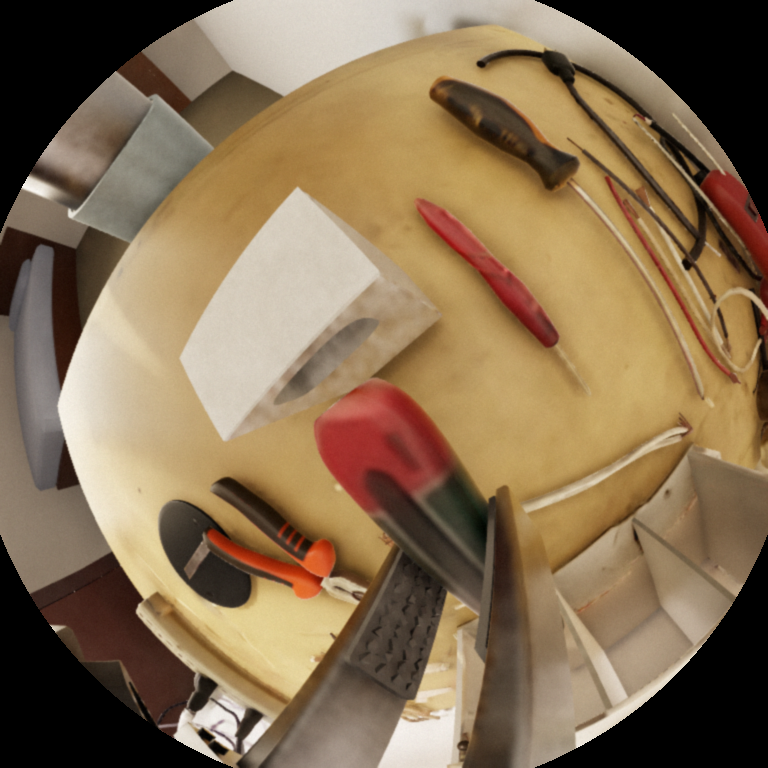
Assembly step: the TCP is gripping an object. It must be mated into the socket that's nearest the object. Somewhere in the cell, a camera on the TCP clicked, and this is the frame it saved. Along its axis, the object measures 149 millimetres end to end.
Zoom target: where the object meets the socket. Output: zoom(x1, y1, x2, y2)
zoom(100, 270, 510, 680)
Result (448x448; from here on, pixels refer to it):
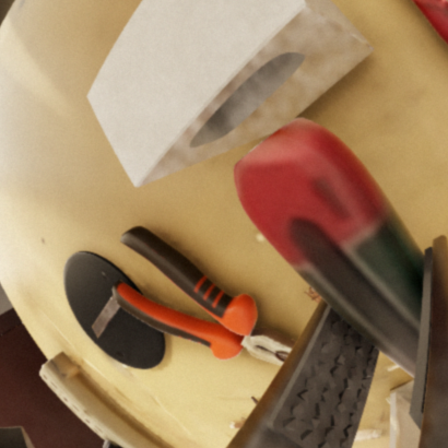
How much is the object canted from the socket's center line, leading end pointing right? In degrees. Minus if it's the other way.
0
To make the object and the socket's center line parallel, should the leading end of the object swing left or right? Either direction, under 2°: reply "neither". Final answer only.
neither
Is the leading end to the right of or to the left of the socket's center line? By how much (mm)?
left, 1.8 mm
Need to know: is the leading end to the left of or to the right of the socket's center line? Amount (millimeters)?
left, 1.8 mm
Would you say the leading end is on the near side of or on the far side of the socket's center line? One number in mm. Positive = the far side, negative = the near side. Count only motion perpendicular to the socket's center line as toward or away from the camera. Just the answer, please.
3.2
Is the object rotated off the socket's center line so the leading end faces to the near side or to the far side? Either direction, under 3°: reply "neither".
near side
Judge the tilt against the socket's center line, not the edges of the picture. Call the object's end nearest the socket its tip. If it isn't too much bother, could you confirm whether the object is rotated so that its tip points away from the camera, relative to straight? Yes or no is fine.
No
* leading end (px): [265, 140]
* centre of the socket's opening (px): [246, 102]
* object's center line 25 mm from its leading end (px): [328, 220]
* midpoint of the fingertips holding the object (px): [402, 296]
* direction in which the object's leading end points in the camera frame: [-0.61, -0.79, 0.00]
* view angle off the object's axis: 87°
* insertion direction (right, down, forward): [-0.61, -0.79, 0.09]
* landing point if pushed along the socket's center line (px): [242, 109]
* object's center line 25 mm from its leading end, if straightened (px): [328, 222]
